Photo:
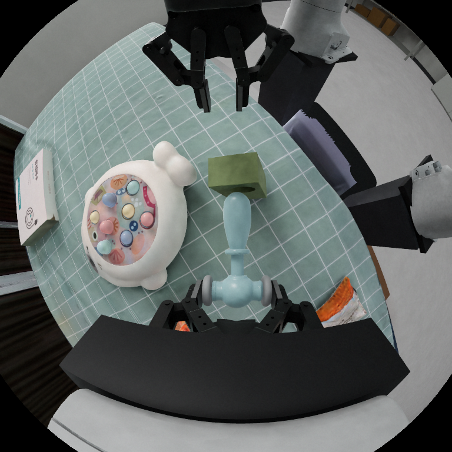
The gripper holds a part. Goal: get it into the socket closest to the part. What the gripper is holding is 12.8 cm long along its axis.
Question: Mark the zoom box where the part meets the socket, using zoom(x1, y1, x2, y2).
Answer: zoom(180, 160, 330, 310)
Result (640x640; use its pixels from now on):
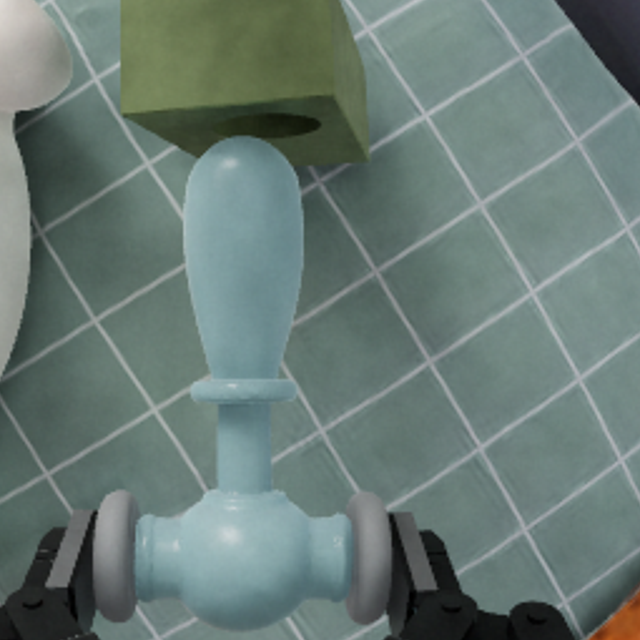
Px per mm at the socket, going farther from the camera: 0.8
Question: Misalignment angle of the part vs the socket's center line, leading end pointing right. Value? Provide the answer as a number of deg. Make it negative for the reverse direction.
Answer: 1.2
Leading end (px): (242, 138)
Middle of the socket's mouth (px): (265, 127)
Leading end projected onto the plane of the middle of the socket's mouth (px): (241, 121)
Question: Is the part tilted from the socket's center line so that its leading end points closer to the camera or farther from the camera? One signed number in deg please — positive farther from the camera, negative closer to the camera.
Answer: 6.5
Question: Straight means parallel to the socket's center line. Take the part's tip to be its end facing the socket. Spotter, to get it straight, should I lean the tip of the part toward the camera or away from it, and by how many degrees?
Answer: Toward the camera, 6.5°
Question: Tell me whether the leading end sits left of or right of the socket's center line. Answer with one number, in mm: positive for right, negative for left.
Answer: -6.5
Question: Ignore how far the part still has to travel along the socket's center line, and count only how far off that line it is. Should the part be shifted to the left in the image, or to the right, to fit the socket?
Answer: It should be shifted to the right.
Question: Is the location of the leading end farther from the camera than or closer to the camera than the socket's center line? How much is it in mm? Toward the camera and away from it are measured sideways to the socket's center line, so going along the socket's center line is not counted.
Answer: Can't tell exactly from this view: probably between 11.0 mm closer and 2.0 mm farther. A closer look or another angle would help.
